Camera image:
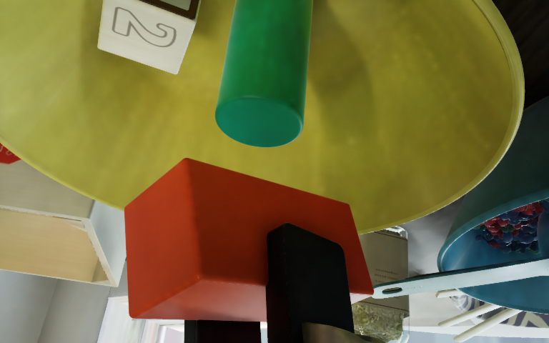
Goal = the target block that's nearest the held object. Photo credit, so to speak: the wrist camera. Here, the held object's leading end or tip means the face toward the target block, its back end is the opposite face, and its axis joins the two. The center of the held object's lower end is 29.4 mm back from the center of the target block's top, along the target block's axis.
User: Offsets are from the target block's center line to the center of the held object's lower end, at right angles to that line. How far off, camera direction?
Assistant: 4 mm too close to the camera.
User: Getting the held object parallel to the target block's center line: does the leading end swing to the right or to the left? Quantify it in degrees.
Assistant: 16° right
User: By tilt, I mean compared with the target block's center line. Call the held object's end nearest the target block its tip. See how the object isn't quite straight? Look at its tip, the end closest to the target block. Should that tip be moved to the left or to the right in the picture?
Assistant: Right
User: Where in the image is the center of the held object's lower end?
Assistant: (244, 203)
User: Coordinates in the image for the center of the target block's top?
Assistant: (258, 124)
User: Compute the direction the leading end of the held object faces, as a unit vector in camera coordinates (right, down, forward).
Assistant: [-0.17, -0.86, 0.48]
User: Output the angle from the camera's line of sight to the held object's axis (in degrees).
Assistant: 65
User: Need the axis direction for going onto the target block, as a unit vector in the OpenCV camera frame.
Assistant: [0.11, -0.87, 0.49]
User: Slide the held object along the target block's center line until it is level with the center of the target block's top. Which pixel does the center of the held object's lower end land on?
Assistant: (257, 117)
